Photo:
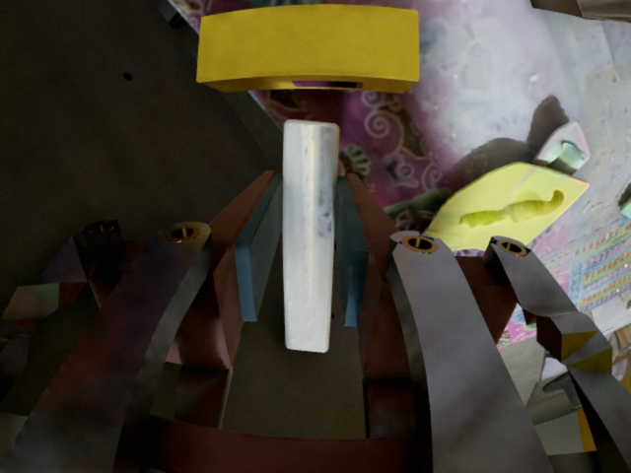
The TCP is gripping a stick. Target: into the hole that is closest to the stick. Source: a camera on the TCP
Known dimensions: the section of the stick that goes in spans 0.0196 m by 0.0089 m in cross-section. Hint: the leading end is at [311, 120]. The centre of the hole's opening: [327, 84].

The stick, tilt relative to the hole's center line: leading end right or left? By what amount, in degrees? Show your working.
Leading end at [311, 120]
50 mm back along its center line: [306, 251]
If it were straight, that would be at [308, 251]
The difference has a component of 1.1 px left
At about 2.55 px/mm, that's 1.1 / 2.55 = 0.4 mm
Its rear end leans asin(0.4 / 50) = 0° that way
Answer: 0°
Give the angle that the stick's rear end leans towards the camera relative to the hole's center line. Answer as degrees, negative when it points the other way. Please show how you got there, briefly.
Leading end at [311, 120]
50 mm back along its center line: [306, 251]
If it were straight, that would be at [308, 251]
The difference has a component of 0.3 px closer to the camera
At about 0.92 px/mm, that's 0.3 / 0.92 = 0.3 mm
Its rear end leans asin(0.3 / 50) = 0° that way
Answer: 0
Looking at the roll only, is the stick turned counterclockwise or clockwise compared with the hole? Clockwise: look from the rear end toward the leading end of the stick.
Clockwise
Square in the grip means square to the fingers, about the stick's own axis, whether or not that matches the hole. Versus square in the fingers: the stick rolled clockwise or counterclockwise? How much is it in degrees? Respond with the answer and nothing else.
1° counterclockwise
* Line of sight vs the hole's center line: 78°
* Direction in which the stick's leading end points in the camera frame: [0.04, -0.95, -0.30]
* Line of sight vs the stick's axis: 85°
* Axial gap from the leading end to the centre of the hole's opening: 14.7 mm
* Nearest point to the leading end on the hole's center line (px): [326, 121]
